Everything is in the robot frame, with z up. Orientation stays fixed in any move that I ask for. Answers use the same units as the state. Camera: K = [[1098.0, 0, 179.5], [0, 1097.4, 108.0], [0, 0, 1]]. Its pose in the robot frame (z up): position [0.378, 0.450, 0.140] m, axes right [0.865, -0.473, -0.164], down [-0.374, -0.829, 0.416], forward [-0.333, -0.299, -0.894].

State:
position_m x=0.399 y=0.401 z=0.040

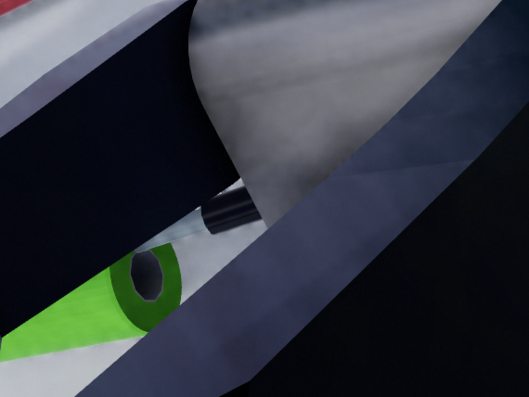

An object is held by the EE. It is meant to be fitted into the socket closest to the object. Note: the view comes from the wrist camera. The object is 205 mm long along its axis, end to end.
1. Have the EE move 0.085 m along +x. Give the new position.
x=0.484 y=0.401 z=0.040
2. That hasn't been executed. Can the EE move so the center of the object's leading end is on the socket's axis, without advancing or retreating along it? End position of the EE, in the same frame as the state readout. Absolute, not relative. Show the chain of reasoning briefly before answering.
Now at x=0.399 y=0.401 z=0.040
Move by x=0.000 y=-0.004 z=0.000
x: 0.399 + 0.000 = 0.399
y: 0.401 - 0.004 = 0.397
z: 0.040 + 0.000 = 0.040
Answer: x=0.399 y=0.397 z=0.040
